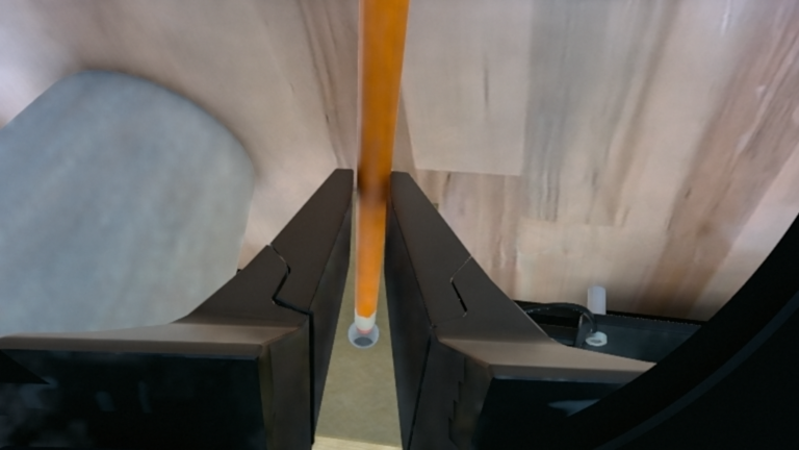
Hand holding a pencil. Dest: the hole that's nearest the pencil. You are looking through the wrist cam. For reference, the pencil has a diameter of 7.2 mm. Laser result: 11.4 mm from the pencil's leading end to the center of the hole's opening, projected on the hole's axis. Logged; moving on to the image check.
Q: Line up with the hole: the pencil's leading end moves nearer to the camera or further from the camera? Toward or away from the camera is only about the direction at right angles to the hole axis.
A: Further
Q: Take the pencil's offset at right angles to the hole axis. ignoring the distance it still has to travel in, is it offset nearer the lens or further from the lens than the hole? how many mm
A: nearer the lens, 2 mm
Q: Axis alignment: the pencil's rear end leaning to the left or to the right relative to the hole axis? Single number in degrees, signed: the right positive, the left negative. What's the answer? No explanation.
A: 0
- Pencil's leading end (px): (364, 326)
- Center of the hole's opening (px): (363, 333)
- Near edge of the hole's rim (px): (362, 346)
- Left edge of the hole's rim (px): (349, 333)
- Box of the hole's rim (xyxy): [349, 320, 377, 346]
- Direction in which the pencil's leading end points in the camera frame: [-0.07, 0.47, 0.88]
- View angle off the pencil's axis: 18°
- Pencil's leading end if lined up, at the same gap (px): (364, 321)
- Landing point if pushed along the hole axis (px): (363, 337)
